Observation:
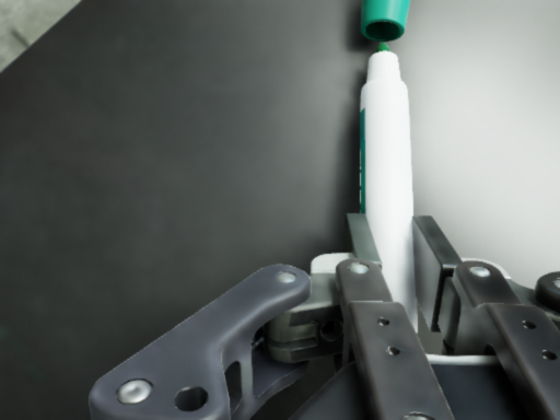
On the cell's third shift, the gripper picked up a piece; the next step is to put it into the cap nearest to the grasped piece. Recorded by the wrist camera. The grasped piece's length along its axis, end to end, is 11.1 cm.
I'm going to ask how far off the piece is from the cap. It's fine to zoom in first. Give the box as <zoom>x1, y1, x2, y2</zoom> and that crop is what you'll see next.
<zoom>280, 0, 460, 180</zoom>
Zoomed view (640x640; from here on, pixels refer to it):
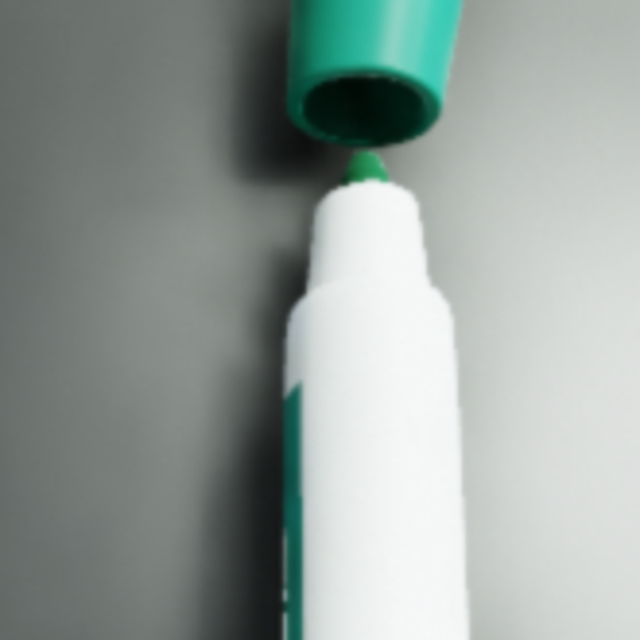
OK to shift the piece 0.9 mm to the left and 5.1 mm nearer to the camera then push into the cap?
No. Tilt the piece's rear end 7.9 deg to the left and 8.8 deg further from the camera, pivoting on its leading end. Then make that move, and push it straight in.
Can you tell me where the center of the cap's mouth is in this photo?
(363, 110)
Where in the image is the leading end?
(364, 158)
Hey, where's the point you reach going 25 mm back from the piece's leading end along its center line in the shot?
(368, 352)
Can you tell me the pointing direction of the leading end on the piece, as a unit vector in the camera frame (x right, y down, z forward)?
[0.05, -0.94, 0.34]
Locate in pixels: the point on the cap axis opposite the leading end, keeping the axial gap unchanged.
(359, 133)
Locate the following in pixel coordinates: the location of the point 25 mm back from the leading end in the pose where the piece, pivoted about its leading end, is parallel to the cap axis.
(333, 368)
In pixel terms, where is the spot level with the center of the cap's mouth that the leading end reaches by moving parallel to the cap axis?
(367, 136)
